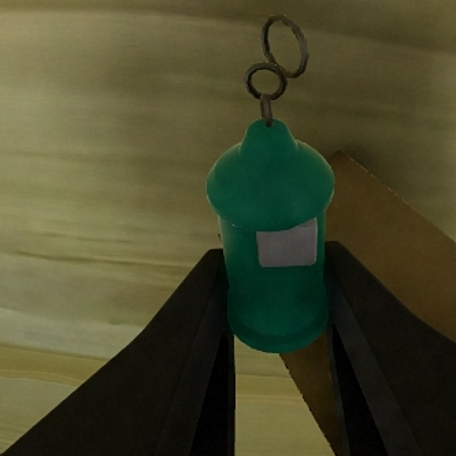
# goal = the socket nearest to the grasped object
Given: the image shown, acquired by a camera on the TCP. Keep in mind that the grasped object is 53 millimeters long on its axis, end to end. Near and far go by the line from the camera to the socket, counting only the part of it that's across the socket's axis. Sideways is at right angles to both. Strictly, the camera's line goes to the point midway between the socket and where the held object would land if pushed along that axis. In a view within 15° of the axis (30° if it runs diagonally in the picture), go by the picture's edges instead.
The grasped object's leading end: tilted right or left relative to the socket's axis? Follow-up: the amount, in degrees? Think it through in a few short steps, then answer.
Leading end at (278, 310)
50 mm back along its center line: (263, 53)
If it were straight, that would be at (103, 88)
The difference has a component of 146.6 px right
At about 8.12 px/mm, that's 146.6 / 8.12 = 18.1 mm
Its tail end leans asin(18.1 / 50) = 21° that way, so its leading end points left
Answer: Left, 21°

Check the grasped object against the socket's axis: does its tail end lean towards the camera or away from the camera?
Towards

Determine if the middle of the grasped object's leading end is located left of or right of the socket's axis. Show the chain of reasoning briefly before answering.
Leading end at (278, 310), socket at (377, 351)
Gap along the axis ≈ 21.8 mm
Pushed straight in, it lands at (326, 367)
Its miss has a component of 50.4 px left
Scale that way ≈ 4.77 px/mm
Offset = 50.4 / 4.77 = 10.6 mm
Answer: Left
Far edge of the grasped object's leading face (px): (258, 274)
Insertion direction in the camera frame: [0.43, 0.68, 0.60]
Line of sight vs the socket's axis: 36°
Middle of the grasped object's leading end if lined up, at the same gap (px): (336, 290)
